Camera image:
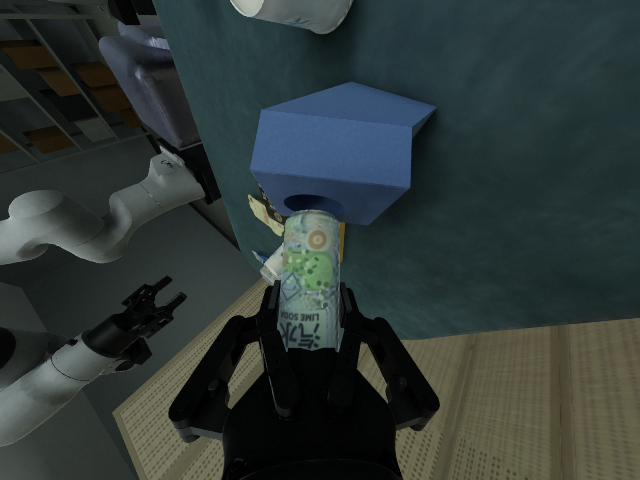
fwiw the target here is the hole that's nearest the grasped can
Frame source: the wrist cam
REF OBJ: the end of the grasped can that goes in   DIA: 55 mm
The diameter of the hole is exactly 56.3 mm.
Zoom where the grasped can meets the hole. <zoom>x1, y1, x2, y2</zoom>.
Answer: <zoom>190, 120, 430, 360</zoom>
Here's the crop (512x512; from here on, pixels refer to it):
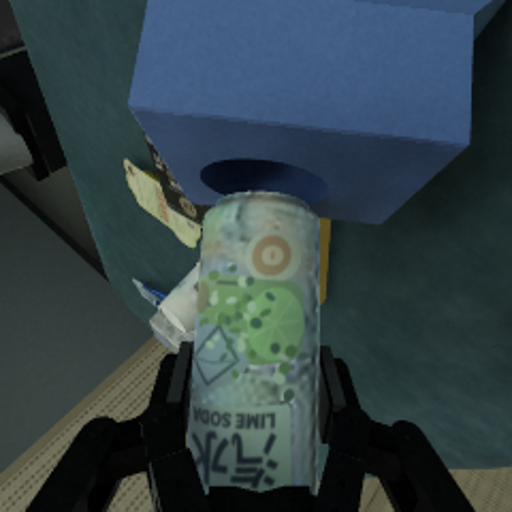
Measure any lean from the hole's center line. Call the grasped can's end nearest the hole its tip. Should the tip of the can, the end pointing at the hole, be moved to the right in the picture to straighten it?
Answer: Yes
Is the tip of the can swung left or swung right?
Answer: It's swung left.
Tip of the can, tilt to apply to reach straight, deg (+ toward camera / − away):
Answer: 2.2°
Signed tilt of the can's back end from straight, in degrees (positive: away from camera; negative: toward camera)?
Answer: -2.2°
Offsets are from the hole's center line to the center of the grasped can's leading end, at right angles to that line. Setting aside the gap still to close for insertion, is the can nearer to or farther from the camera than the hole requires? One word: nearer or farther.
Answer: farther
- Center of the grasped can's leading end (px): [262, 206]
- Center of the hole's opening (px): [264, 186]
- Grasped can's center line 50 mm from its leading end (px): [258, 312]
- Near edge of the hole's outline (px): [267, 160]
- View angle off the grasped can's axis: 71.1°
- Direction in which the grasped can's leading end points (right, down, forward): [0.03, -0.98, 0.21]
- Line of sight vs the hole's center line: 70.3°
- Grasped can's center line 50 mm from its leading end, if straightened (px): [250, 311]
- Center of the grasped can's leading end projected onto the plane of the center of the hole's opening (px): [263, 198]
